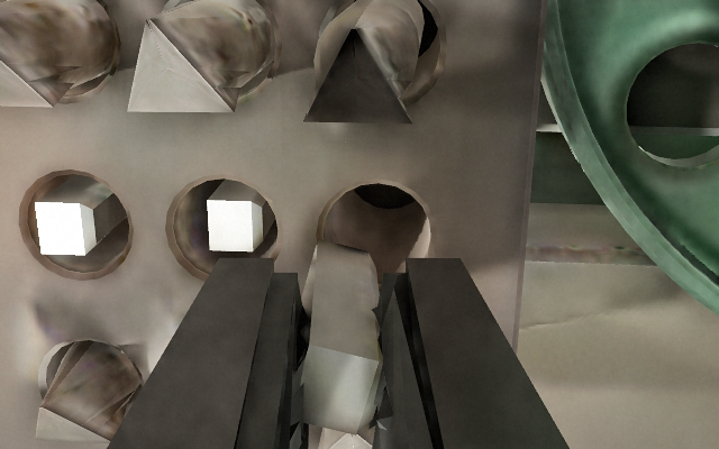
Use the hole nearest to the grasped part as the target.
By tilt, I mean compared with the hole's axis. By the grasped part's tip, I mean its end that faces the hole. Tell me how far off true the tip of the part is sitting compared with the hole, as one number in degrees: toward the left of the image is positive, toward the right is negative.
5.2°
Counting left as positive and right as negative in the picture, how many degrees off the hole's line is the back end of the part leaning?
-5.2°
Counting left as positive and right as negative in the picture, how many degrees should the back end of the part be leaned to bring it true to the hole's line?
5.2°
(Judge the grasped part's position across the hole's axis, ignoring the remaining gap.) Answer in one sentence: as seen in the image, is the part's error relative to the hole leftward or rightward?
Its error is leftward.
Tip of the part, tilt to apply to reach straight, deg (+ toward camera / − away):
2.8°
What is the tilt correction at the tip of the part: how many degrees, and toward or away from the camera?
2.8° toward the camera
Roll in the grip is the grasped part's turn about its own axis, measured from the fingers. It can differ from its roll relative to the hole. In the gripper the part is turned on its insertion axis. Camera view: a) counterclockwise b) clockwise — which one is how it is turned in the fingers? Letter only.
b
